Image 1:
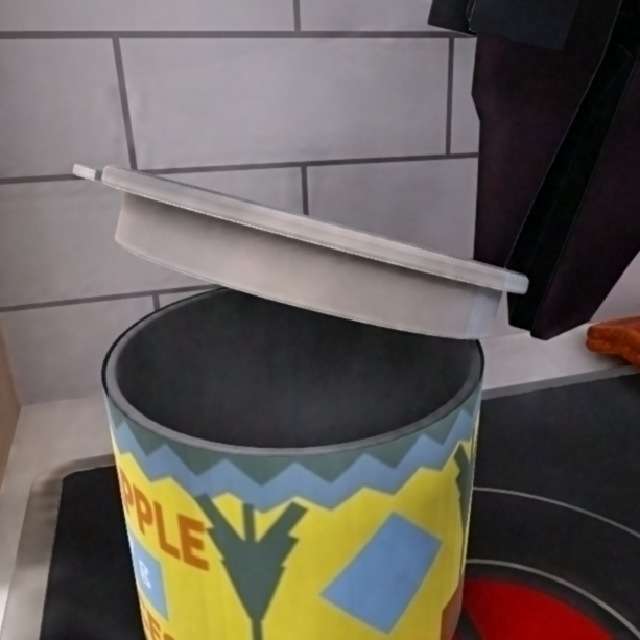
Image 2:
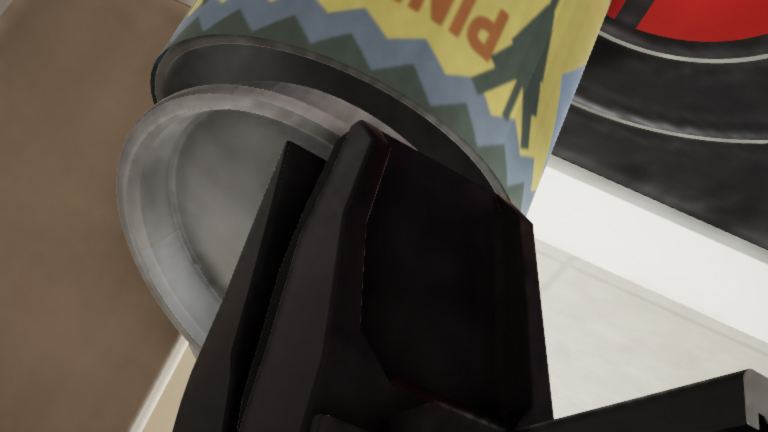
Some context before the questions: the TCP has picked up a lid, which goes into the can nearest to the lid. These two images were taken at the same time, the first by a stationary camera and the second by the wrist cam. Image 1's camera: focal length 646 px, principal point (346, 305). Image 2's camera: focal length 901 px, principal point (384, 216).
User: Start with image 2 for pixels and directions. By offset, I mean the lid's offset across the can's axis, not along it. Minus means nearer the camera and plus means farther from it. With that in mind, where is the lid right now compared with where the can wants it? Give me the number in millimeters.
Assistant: -1 mm

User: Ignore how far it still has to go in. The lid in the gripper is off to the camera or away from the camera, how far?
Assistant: To the camera, 1 mm.

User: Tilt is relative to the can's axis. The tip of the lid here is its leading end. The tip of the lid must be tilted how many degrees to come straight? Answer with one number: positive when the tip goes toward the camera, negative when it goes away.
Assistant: +18°

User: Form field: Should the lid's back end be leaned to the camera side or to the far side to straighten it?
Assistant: The back end should be leaned 18° to the far side.

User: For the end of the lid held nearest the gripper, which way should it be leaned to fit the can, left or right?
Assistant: right

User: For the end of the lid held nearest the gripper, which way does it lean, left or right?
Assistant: left
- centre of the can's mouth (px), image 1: (296, 344)
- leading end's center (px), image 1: (307, 284)
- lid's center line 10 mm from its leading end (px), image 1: (323, 222)
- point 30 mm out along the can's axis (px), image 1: (291, 168)
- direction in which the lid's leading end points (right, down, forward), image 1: [-0.26, 0.96, 0.11]
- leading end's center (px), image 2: (324, 251)
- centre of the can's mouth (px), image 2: (328, 173)
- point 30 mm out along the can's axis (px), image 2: (243, 338)
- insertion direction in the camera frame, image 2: [0.39, -0.82, 0.42]
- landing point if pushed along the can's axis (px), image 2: (358, 183)
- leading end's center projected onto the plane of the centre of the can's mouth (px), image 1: (308, 357)

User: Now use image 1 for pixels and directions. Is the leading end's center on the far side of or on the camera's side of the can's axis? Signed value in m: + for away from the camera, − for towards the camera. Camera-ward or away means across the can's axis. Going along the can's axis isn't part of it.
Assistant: -0.005

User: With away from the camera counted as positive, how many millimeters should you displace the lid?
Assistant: 5 mm
